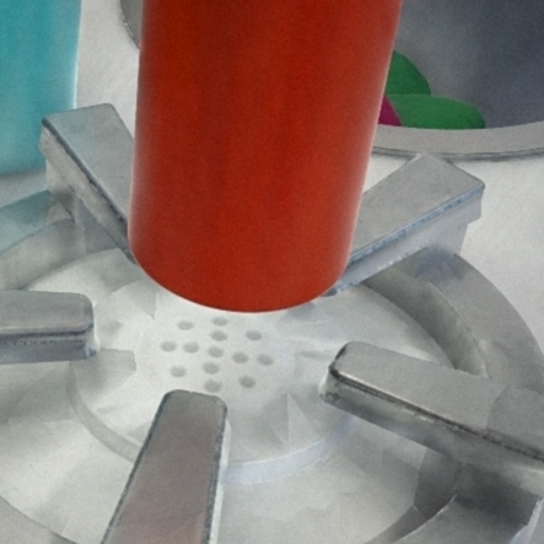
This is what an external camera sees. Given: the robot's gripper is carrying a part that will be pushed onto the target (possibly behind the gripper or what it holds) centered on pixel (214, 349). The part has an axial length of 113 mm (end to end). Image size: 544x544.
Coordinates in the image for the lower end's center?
(237, 245)

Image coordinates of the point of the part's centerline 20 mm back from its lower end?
(253, 134)

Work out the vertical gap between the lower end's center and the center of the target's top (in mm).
34.2

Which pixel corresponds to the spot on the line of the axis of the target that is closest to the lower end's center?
(230, 194)

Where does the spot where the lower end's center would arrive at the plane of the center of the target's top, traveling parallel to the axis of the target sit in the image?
(219, 401)

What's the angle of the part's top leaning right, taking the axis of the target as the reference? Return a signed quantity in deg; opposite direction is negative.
+1

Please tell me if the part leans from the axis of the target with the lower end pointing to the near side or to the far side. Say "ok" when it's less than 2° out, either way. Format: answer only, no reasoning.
ok

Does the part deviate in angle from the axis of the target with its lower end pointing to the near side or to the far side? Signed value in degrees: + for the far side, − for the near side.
+1

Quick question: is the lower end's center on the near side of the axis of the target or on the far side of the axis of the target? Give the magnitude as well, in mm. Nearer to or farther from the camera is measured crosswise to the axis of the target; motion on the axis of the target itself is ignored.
14.3 mm to the near side

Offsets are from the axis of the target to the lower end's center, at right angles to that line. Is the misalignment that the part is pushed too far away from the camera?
No
